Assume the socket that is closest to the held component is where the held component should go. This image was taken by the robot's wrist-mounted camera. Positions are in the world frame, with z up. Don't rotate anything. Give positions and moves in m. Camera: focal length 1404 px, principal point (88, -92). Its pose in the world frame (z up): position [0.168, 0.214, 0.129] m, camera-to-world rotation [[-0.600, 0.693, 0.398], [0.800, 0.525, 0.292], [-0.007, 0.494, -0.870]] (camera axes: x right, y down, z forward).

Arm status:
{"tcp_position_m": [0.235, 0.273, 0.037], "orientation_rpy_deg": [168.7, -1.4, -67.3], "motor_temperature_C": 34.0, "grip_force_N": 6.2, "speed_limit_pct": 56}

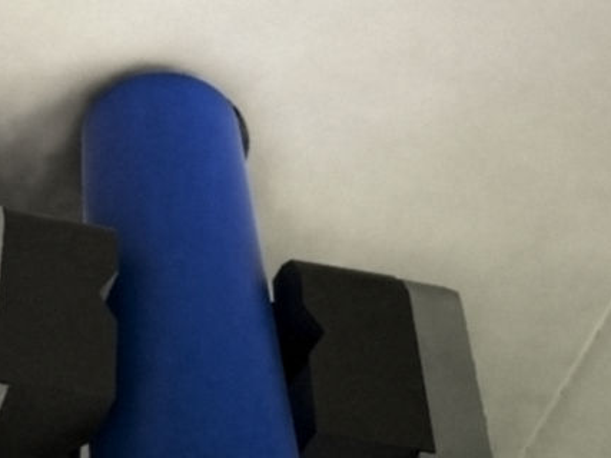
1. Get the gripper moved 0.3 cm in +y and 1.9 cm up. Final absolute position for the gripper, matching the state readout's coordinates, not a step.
[0.235, 0.276, 0.056]

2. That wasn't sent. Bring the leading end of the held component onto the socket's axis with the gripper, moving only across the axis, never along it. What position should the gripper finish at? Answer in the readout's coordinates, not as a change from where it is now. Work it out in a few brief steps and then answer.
Now at [0.235, 0.273, 0.037]
Move by [0.002, 0.002, 0.000]
x: 0.235 + 0.002 = 0.237
y: 0.273 + 0.002 = 0.275
z: 0.037 + 0.000 = 0.037
Final answer: [0.237, 0.275, 0.037]
